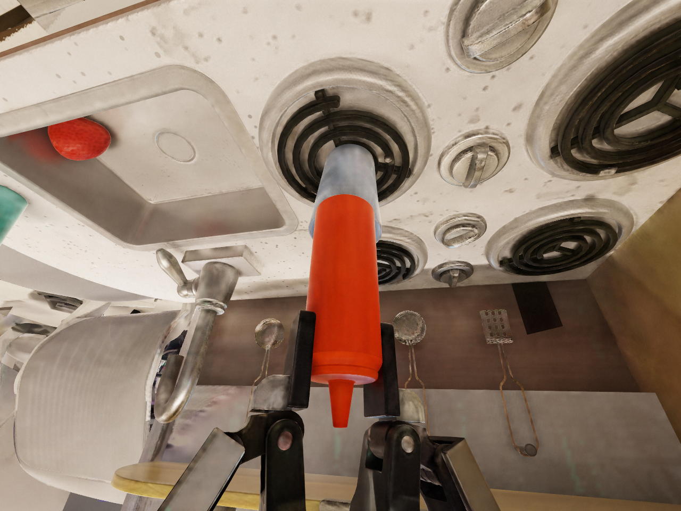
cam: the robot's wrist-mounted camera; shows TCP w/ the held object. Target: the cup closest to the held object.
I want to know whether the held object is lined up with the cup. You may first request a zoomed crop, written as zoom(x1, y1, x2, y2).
zoom(150, 20, 550, 420)
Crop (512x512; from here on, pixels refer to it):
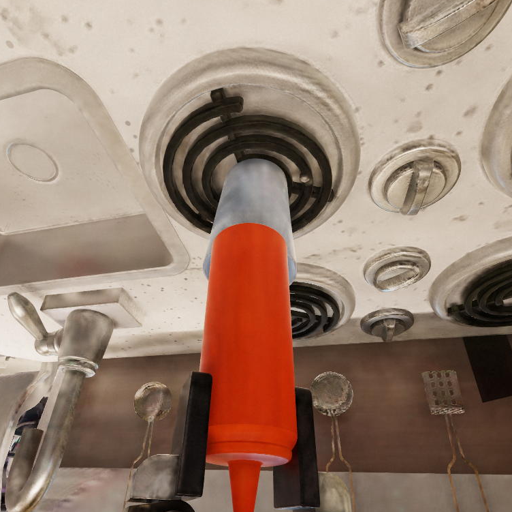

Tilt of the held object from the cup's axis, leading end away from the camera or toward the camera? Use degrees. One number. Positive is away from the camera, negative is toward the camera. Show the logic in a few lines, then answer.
If it were straight, the held object would be seen about 49° from end-on
It's seen about 49° from end-on
Its back end leans 49 - 49 = 0°
Answer: 0

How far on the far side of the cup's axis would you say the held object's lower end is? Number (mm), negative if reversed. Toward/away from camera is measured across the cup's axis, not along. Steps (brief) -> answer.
Leading end at (249, 247), cup at (249, 272)
Gap along the axis ≈ 5.0 mm
Pushed straight in, it lands at (249, 239)
Its miss has a component of 32.7 px toward the camera
Scale that way ≈ 1.32 px/mm
Offset = 32.7 / 1.32 = 24.8 mm
Answer: -24.8

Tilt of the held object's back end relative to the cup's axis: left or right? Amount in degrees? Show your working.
Leading end at (249, 247)
50 mm back along its center line: (247, 350)
If it were straight, that would be at (244, 350)
The difference has a component of 2.6 px right
At about 2.69 px/mm, that's 2.6 / 2.69 = 1.0 mm
Its back end leans asin(1.0 / 50) = 1° that way, so its leading end points left
Answer: Right, 1°

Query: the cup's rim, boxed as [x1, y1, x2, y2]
[205, 242, 295, 296]

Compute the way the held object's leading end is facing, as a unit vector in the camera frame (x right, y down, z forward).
[0.03, -0.84, 0.54]

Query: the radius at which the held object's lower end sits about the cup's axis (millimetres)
24.8 mm
